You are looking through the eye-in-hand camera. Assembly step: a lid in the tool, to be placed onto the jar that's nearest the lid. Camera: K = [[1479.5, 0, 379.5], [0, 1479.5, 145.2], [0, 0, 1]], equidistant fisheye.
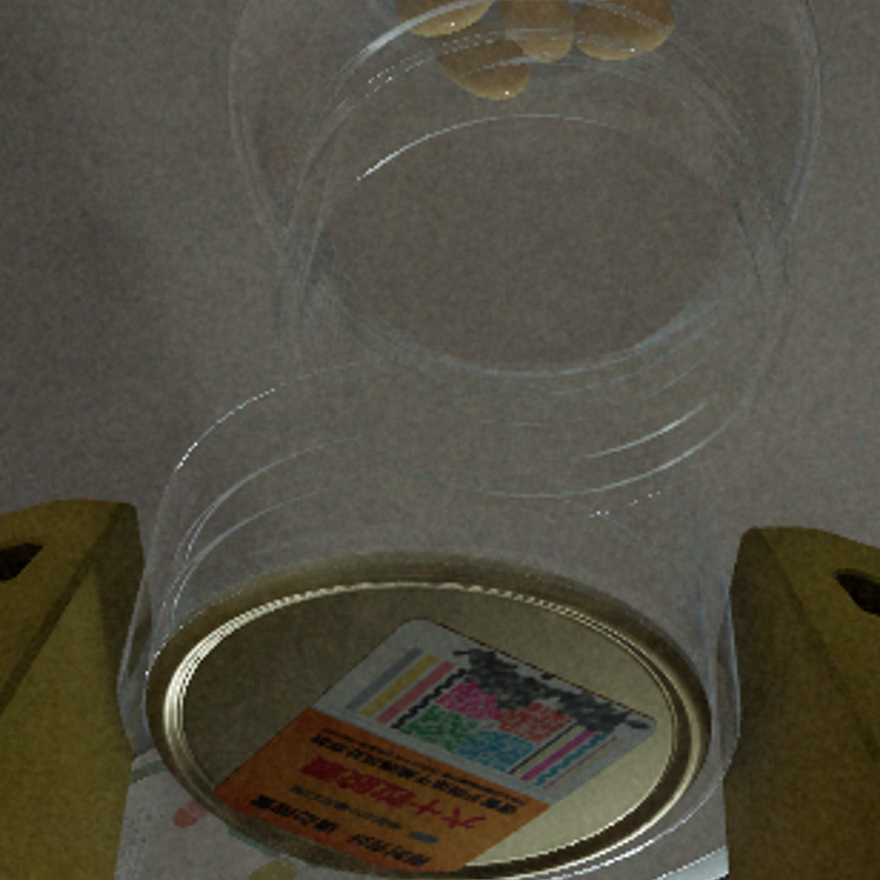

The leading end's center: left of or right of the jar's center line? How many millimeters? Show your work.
Leading end at [438, 570], jar at [532, 328]
Gap along the axis ≈ 3.7 mm
Pushed straight on, it lands at [441, 534]
Its miss has a component of 84.5 px left
Scale that way ≈ 14.99 px/mm
Offset = 84.5 / 14.99 = 5.6 mm
Final answer: Left, 5.6 mm
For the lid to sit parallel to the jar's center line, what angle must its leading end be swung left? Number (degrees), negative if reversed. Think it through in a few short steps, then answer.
Leading end at [438, 570]
10 mm back along its center line: [430, 685]
If it were straight, that would be at [431, 676]
The difference has a component of 0.8 px left
At about 15.81 px/mm, that's 0.8 / 15.81 = 0.1 mm
Its back end leans asin(0.1 / 10) = 1° that way, so its leading end points right
Final answer: 1
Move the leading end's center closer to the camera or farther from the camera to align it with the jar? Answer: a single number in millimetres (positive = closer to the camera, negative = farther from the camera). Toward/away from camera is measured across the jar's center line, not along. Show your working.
Leading end at [438, 570], jar at [532, 328]
Gap along the axis ≈ 3.7 mm
Pushed straight on, it lands at [441, 534]
Its miss has a component of 207.6 px farther from the camera
Scale that way ≈ 11.76 px/mm
Offset = 207.6 / 11.76 = 17.7 mm
Final answer: 17.7
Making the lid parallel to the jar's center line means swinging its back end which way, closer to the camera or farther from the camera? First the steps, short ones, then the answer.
Leading end at [438, 570]
10 mm back along its center line: [430, 685]
If it were straight, that would be at [431, 676]
The difference has a component of 9.8 px farther from the camera
At about 10.49 px/mm, that's 9.8 / 10.49 = 0.9 mm
Its back end leans asin(0.9 / 10) = 5° that way, so its leading end points closer to the camera
Final answer: Closer
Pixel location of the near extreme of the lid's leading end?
[439, 354]
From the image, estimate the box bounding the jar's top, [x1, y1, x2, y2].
[270, 90, 790, 526]
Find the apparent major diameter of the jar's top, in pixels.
520 px
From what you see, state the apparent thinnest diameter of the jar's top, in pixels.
433 px
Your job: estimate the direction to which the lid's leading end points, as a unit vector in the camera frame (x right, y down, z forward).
[0.08, -0.53, 0.84]
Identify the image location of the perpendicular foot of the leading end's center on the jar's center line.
[532, 362]
